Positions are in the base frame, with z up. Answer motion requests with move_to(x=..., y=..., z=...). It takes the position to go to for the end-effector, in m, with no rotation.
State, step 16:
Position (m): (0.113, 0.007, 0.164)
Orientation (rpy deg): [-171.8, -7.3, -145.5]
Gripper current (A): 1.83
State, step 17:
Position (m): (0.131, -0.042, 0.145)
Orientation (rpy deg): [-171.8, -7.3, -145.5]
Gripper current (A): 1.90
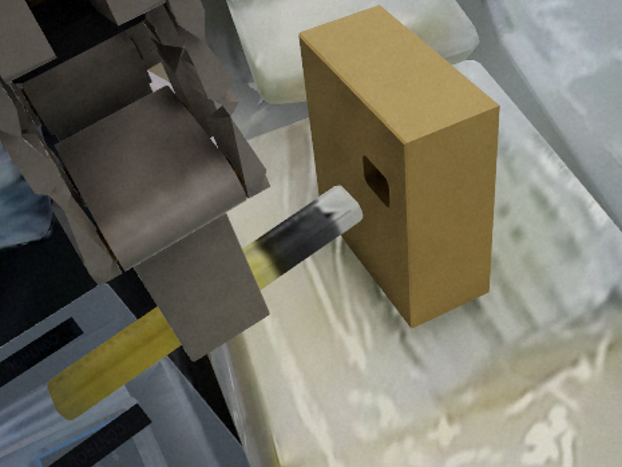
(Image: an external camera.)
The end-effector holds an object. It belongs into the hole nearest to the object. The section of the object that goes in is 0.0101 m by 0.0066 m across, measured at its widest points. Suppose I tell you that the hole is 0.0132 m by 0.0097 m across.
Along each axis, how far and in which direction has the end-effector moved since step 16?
(0.018, -0.049, -0.019)
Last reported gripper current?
1.90 A
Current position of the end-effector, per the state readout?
(0.131, -0.042, 0.145)
